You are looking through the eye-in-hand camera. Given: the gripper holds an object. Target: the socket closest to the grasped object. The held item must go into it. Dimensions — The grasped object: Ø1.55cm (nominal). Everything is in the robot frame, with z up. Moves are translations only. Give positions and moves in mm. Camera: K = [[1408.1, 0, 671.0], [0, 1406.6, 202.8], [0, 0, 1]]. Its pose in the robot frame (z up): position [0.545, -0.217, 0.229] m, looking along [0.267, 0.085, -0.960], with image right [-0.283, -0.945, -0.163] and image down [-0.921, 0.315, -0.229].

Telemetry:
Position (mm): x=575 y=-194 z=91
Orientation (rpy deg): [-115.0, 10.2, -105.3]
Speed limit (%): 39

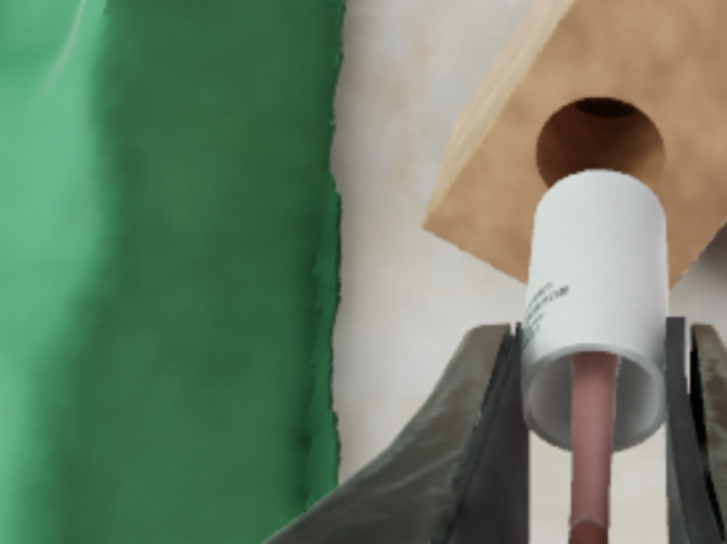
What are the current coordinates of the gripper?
x=575 y=-194 z=91
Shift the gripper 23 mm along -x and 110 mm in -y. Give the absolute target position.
x=552 y=-304 z=91
